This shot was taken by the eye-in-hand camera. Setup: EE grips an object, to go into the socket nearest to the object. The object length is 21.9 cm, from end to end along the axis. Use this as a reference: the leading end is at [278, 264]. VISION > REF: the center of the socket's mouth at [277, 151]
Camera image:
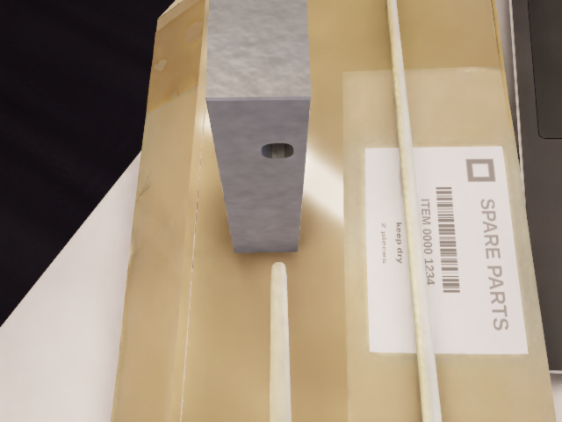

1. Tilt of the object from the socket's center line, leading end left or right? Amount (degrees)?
0°

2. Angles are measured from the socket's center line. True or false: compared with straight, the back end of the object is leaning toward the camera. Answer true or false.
true

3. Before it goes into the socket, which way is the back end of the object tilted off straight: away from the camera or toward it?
The back end is tilted 15° toward the camera.

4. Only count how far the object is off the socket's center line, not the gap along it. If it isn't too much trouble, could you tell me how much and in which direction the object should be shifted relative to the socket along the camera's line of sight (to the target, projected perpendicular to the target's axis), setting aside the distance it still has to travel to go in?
1.8 mm toward the camera

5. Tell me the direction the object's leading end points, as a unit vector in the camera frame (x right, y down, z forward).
[-0.01, -0.78, 0.63]

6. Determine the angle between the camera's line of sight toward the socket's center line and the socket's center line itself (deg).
61

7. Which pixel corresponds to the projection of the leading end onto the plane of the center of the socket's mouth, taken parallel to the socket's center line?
[277, 154]

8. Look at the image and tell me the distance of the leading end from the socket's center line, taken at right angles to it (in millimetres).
1.8
